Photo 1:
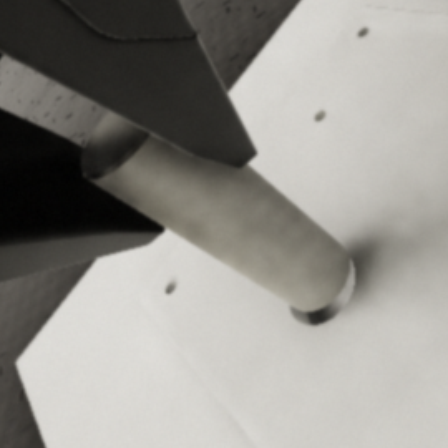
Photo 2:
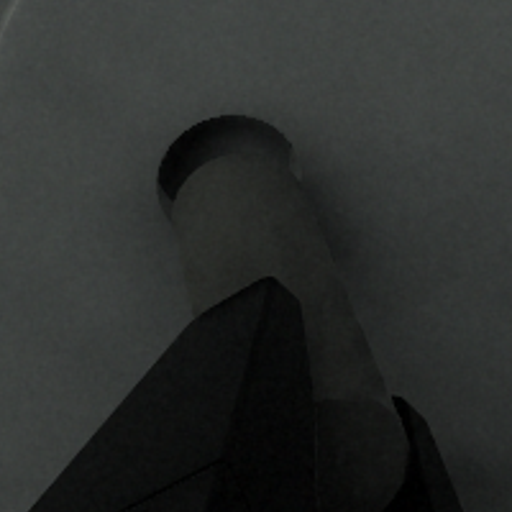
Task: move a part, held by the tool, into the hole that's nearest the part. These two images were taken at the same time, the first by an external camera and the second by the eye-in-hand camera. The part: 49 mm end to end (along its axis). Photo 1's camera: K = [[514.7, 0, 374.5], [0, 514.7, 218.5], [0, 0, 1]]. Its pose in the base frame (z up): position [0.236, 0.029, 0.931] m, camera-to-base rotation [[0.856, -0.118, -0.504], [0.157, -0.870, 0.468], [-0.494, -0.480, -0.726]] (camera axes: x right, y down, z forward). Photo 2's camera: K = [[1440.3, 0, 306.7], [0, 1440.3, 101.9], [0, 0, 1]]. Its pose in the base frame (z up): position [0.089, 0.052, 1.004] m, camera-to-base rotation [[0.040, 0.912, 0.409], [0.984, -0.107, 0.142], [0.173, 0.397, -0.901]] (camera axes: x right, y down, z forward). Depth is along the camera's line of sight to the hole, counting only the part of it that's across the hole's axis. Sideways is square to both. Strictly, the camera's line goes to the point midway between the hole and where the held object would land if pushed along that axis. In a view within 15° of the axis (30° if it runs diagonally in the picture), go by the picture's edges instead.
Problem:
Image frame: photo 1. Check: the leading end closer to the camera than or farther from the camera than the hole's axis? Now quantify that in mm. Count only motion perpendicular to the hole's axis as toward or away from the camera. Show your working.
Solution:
Photo 1: leading end at (318, 276), hole at (320, 285)
Photo 2: leading end at (239, 212), hole at (229, 182)
Let g be the gap along the axis, d the offset away from photo 1's camera, and s the offset downward in photo 1
s ≈ -1.5 mm
In photo 1 it looks 1.5 mm out along the axis: 0.69 g + 0.73 d + 0.01 s = 1.5
In photo 2 it looks 3.8 mm out along the axis: 0.46 g - 0.68 d - 0.57 s = 3.8
Solving: g = 4.0 mm, d = -1.7 mm
Answer: closer, 1.7 mm
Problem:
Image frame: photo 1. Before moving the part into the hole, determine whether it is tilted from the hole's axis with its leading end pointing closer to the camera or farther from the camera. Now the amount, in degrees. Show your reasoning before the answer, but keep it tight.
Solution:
If it were straight, the part would be seen about 44° from end-on
It's seen about 45° from end-on
Its tail end leans 45 - 44 = 1° farther from the camera, so its leading end points closer to the camera
Answer: closer, 1 degree
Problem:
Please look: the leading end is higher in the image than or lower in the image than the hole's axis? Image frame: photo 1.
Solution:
higher
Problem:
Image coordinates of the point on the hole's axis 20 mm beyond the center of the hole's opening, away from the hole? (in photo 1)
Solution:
(260, 244)
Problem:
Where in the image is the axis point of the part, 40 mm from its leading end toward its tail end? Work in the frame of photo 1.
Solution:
(170, 167)
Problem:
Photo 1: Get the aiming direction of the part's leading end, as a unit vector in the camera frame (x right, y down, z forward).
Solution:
[0.49, 0.50, 0.72]
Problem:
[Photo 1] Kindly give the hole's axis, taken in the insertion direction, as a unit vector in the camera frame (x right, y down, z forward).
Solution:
[0.49, 0.48, 0.73]
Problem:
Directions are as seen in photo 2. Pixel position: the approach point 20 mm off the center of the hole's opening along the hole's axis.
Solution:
(252, 264)
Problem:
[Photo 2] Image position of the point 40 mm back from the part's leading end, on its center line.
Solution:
(302, 410)
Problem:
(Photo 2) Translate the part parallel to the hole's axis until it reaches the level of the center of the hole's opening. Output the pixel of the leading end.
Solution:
(234, 197)
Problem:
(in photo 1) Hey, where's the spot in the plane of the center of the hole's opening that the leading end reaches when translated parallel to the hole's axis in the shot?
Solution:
(329, 283)
